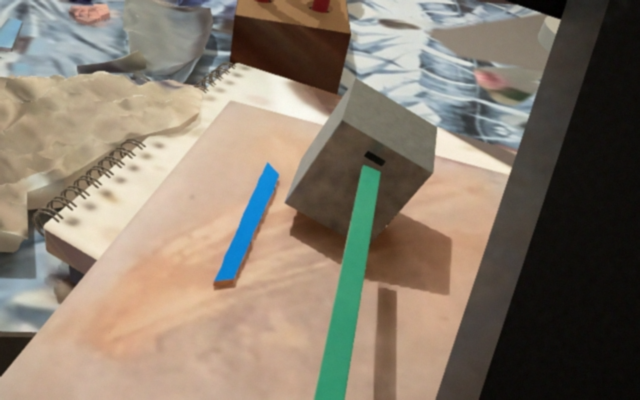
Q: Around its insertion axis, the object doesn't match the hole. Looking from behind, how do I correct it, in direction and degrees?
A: Clockwise by 11°
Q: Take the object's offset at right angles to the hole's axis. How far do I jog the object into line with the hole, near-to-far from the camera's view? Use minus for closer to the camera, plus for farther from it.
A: -2 mm
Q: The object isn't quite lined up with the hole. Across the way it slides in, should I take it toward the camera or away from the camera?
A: toward
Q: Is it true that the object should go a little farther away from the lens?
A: No
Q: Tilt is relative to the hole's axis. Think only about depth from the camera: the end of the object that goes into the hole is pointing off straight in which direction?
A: Away from the camera
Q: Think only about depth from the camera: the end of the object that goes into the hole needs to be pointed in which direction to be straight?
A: Toward the camera
